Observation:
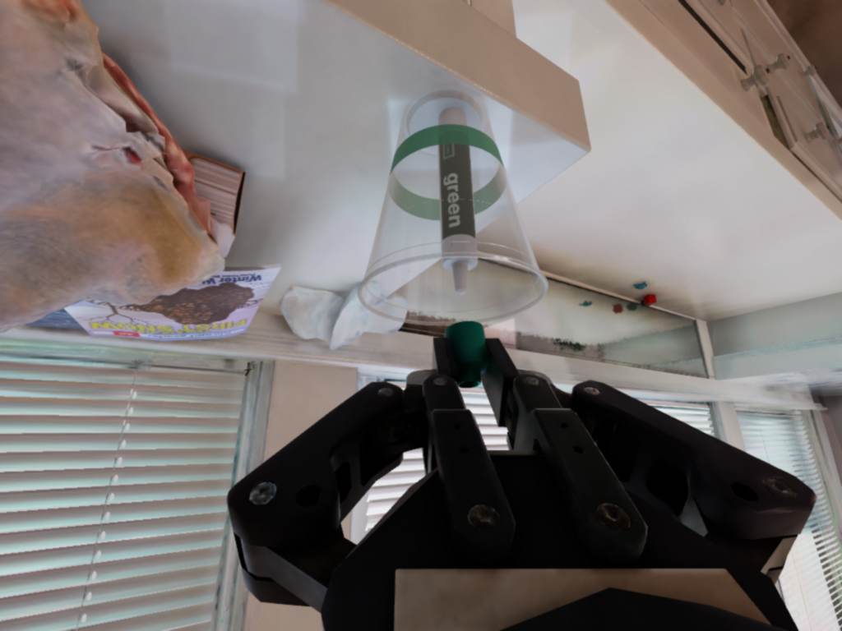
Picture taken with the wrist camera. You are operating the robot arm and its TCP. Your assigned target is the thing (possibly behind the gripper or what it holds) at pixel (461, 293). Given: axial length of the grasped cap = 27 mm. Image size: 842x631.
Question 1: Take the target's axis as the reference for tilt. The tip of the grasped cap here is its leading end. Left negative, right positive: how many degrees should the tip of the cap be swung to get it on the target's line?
2°
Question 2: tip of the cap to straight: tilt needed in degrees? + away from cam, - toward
-13°
